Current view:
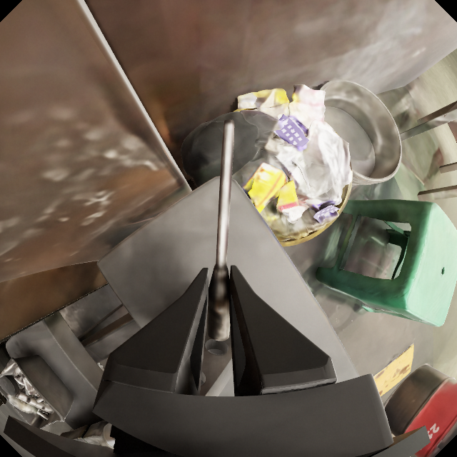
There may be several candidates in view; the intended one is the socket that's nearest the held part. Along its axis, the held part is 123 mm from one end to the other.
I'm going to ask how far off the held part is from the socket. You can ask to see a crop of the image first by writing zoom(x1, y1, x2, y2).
zoom(160, 280, 270, 390)
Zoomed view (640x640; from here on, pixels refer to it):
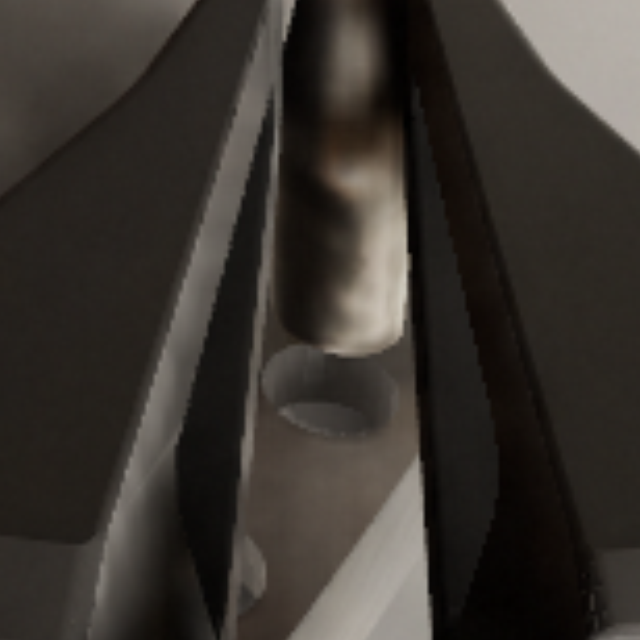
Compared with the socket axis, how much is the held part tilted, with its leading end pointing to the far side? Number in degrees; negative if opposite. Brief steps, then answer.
If it were straight, the held part would be seen about 43° from end-on
It's seen about 48° from end-on
Its rear end leans 48 - 43 = 5° to the far side, so its leading end points to the near side
Answer: -5
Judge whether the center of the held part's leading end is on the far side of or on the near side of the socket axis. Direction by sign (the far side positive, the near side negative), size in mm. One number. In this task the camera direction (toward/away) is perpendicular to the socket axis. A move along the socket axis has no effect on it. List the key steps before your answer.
Leading end at (336, 317), socket at (330, 388)
Gap along the axis ≈ 6.6 mm
Pushed straight in, it lands at (334, 356)
Its miss has a component of 32.0 px to the far side
Scale that way ≈ 6.54 px/mm
Offset = 32.0 / 6.54 = 4.9 mm
Answer: 4.9
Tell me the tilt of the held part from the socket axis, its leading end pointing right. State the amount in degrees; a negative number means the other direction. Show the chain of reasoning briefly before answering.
Leading end at (336, 317)
30 mm back along its center line: (348, 90)
If it were straight, that would be at (348, 104)
The difference has a component of 0.2 px left
At about 10.41 px/mm, that's 0.2 / 10.41 = 0.0 mm
Its rear end leans asin(0.0 / 30) = 0° that way
Answer: 0
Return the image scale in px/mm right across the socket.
9.2
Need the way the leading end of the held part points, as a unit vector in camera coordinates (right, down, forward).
[-0.06, 0.97, 0.23]
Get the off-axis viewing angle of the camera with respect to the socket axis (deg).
40
